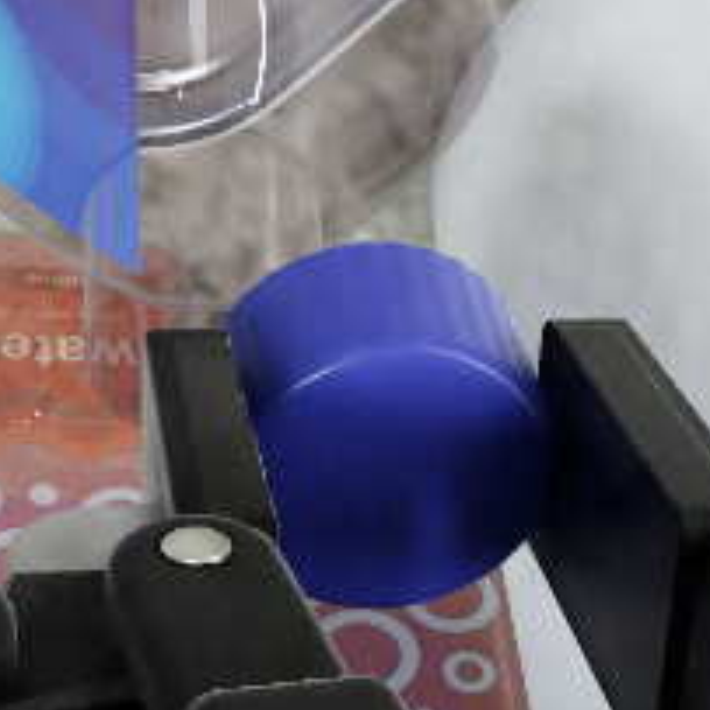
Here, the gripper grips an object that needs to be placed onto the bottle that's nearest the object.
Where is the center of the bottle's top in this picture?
x=208, y=353

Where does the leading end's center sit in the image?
x=361, y=382

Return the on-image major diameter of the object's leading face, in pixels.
327 px

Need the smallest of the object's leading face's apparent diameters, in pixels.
263 px

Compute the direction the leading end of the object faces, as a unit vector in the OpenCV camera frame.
[-0.01, -0.54, 0.84]

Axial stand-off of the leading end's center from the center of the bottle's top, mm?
10.3 mm

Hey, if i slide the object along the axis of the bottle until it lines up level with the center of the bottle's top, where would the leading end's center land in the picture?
x=351, y=310

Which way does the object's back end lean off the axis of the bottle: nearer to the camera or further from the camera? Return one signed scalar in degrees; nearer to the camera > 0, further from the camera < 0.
10

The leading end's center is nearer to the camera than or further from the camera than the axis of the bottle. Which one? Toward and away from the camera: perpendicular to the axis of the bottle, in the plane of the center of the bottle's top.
Nearer

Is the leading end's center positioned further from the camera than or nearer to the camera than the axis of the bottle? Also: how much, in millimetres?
Nearer, 4.2 mm

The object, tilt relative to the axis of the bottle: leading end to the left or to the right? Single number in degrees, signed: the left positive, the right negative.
4
